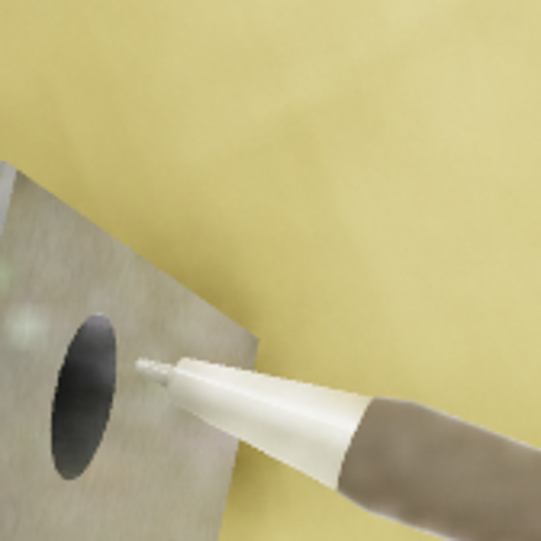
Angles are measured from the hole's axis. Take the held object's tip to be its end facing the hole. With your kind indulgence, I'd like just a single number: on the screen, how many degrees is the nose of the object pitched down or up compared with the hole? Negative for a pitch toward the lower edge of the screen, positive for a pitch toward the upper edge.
+10°
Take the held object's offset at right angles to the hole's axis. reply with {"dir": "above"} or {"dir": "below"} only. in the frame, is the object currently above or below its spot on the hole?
{"dir": "above"}
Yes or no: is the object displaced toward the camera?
No
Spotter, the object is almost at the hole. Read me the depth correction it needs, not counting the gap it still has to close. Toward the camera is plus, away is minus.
+4 mm
